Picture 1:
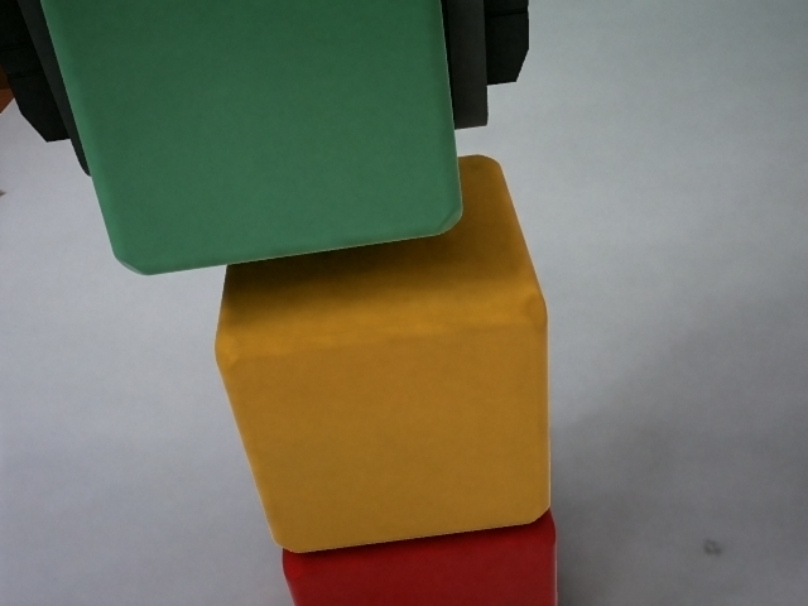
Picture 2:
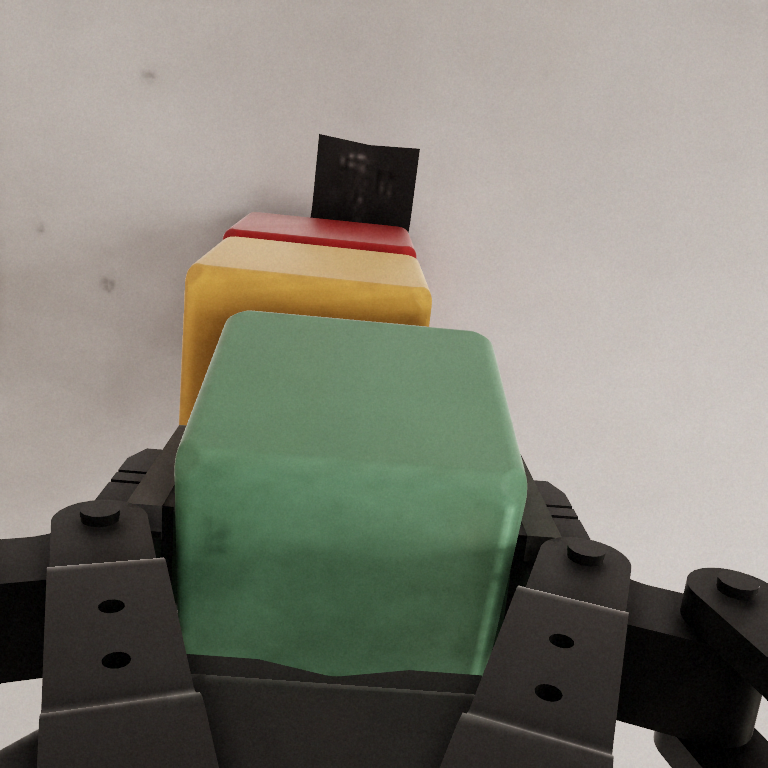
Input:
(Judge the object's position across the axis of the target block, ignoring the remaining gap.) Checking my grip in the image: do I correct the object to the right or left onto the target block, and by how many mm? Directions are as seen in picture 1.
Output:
Right, 10.2 mm

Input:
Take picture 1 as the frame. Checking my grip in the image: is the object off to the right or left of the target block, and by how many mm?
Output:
Left, 10.2 mm

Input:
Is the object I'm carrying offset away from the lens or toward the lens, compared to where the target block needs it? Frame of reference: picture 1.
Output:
It's offset away from the lens.

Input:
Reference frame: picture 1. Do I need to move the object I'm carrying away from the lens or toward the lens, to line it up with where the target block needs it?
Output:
I need to move it toward the lens.

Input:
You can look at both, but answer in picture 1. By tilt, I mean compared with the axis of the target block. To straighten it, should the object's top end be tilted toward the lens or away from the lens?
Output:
Toward the lens, 12 degrees.

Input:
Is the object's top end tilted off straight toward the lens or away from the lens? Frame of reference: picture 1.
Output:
Away from the lens, 12 degrees.

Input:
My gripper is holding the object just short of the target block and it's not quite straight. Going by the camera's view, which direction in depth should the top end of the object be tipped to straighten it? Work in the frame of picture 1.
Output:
Toward the camera
